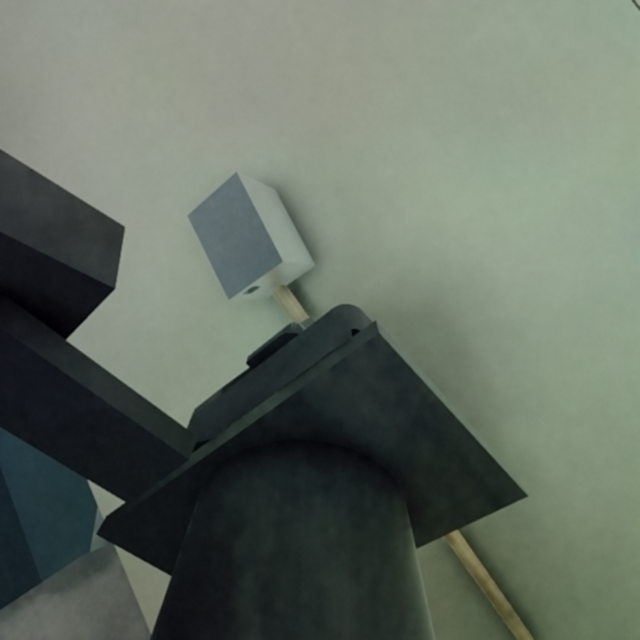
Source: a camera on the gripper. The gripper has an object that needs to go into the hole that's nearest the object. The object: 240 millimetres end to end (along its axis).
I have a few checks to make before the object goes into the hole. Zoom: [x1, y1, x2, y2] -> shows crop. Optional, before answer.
[210, 230, 320, 340]
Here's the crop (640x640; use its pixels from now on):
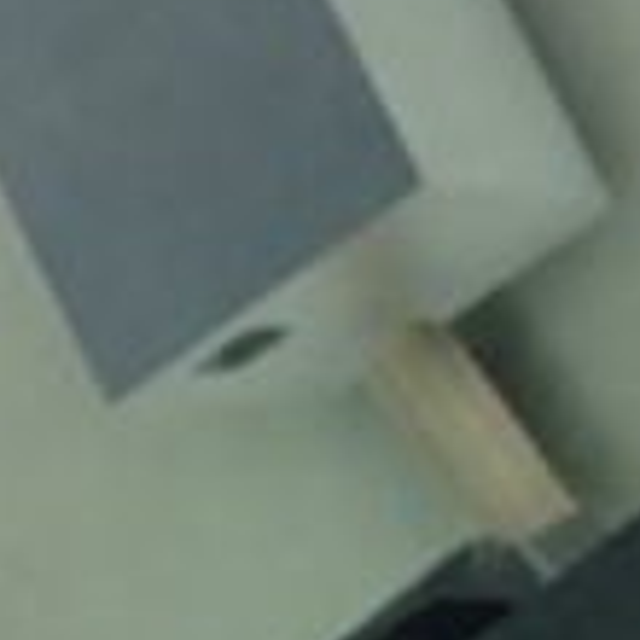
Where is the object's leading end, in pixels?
(399, 341)
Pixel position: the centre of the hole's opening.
(241, 350)
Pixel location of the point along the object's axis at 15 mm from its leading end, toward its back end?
(492, 474)
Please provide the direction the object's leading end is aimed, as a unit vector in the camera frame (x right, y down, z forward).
[-0.57, -0.81, 0.15]
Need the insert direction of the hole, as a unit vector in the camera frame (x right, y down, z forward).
[-0.46, -0.88, 0.13]
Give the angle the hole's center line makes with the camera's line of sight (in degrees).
74
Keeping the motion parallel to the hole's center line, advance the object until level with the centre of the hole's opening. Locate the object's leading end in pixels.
(387, 319)
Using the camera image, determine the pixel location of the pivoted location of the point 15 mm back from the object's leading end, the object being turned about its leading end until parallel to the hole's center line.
(473, 487)
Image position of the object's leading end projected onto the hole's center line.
(253, 375)
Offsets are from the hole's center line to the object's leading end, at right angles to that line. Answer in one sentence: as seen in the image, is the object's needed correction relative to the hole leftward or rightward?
Its needed correction is leftward.
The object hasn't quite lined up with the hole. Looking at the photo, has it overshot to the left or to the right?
It has overshot to the right.
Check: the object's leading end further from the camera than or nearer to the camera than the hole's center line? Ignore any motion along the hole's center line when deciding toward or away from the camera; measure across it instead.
further
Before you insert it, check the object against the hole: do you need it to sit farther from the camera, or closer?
Closer
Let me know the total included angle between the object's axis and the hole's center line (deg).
8
